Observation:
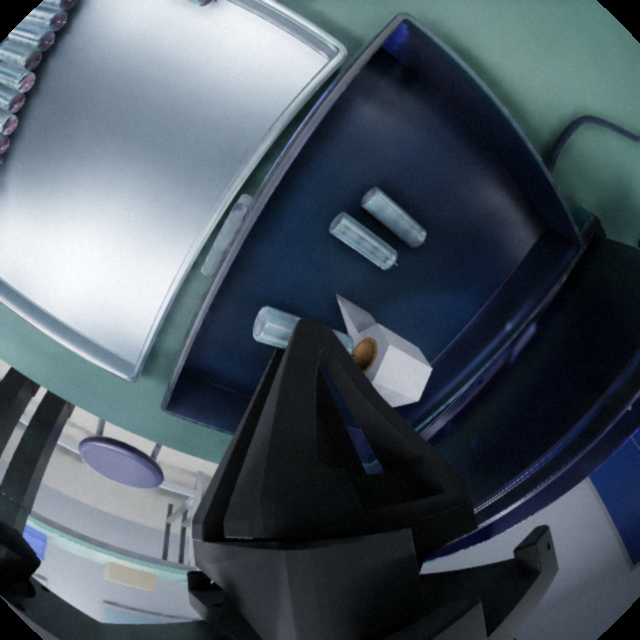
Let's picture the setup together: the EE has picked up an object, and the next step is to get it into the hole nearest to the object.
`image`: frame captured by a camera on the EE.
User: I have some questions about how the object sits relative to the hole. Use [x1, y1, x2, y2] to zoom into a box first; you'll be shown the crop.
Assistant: [220, 270, 390, 440]
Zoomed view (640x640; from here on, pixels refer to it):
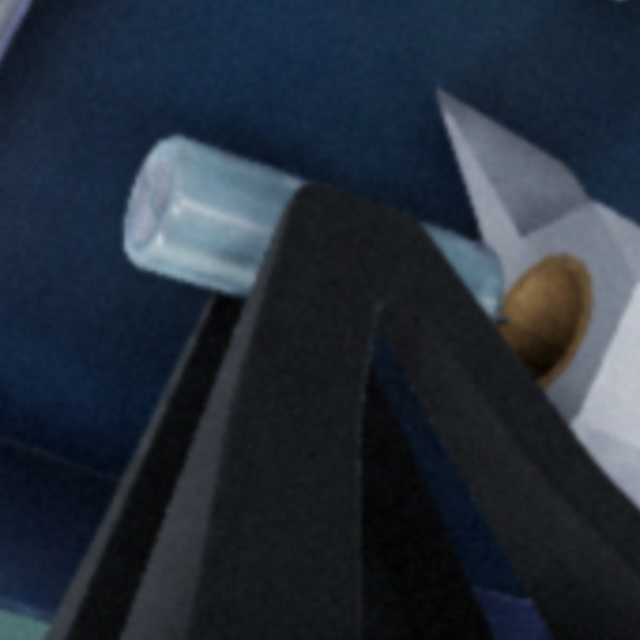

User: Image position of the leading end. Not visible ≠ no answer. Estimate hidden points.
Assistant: [499, 310]

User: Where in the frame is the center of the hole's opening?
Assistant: [537, 325]

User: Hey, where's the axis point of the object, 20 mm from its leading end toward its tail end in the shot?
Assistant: [358, 265]

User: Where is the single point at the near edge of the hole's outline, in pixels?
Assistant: [572, 342]

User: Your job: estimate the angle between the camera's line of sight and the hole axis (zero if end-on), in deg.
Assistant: 55

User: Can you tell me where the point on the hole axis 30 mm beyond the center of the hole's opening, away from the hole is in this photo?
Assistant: [328, 219]

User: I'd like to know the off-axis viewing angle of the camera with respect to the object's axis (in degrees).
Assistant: 53

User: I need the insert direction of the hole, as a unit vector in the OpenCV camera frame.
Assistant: [0.80, 0.43, 0.42]

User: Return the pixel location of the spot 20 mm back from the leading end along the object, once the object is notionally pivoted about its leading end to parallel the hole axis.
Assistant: [361, 241]

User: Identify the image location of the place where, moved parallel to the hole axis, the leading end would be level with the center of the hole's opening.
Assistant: [527, 324]

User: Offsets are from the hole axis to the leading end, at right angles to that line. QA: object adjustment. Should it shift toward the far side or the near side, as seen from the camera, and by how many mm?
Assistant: Near side, 1.9 mm

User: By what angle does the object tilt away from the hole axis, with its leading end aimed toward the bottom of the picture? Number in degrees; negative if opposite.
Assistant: -7

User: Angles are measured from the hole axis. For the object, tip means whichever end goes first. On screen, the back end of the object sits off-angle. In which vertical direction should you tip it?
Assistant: Up

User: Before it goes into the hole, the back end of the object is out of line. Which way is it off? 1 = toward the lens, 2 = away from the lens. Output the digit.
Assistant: 1

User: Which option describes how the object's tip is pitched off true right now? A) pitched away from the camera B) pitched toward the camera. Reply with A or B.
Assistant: A

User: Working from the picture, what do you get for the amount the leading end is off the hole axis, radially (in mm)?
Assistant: 2.0
